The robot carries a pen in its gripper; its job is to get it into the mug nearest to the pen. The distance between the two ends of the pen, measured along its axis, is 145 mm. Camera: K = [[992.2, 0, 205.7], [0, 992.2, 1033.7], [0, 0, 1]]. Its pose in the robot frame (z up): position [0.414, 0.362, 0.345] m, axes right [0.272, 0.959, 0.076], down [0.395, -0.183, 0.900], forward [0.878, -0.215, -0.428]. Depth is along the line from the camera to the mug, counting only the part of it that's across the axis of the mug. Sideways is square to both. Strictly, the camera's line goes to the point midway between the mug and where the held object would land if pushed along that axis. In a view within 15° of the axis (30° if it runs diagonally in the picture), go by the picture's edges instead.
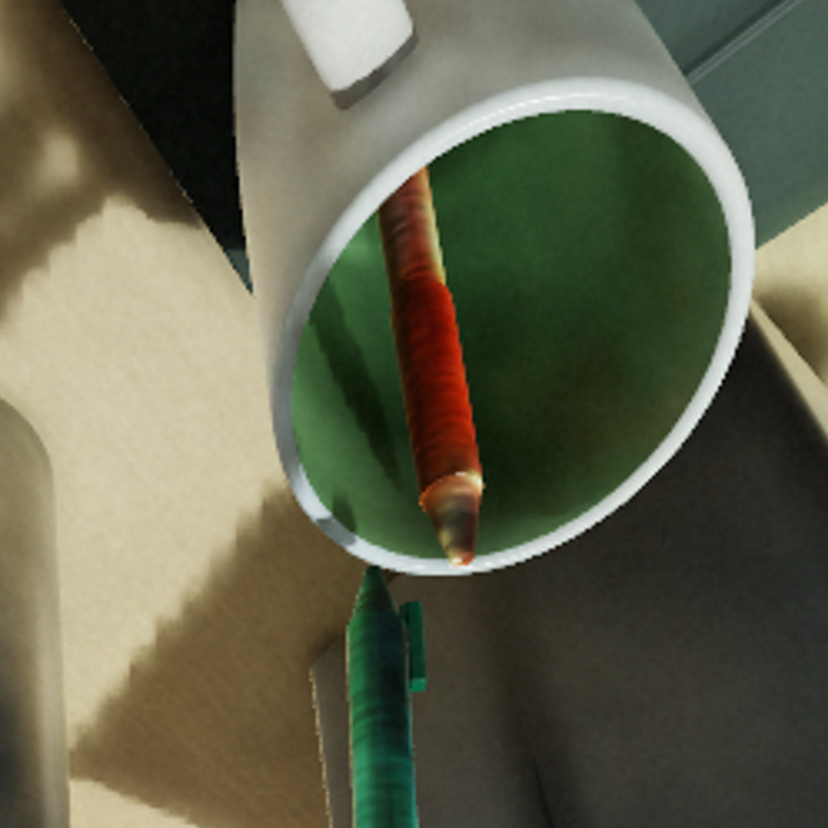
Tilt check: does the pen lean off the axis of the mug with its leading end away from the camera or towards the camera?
towards
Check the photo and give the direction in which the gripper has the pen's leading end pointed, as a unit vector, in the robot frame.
[-0.16, 0.12, -0.98]
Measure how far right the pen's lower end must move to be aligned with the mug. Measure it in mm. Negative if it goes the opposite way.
31.3
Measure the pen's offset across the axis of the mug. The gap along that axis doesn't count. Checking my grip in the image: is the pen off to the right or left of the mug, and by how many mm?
Left, 31.3 mm
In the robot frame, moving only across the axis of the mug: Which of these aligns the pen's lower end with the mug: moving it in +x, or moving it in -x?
-x
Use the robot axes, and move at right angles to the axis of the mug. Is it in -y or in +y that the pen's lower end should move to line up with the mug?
+y
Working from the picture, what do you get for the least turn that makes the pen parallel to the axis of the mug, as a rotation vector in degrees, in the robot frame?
[-7, -9, 0]
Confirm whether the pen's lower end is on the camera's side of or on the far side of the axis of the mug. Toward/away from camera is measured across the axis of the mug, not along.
far side
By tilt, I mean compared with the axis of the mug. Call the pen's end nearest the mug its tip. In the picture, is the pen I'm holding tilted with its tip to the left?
No
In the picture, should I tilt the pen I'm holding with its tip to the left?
Yes
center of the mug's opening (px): [502, 382]
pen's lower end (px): [372, 569]
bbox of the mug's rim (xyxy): [288, 112, 735, 565]
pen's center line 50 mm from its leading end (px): [384, 796]
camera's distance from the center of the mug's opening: 22.4 cm
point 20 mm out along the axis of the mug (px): [526, 453]
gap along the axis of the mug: 14.7 mm
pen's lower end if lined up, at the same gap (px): [519, 433]
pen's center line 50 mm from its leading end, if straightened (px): [414, 765]
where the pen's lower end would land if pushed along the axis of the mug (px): [362, 519]
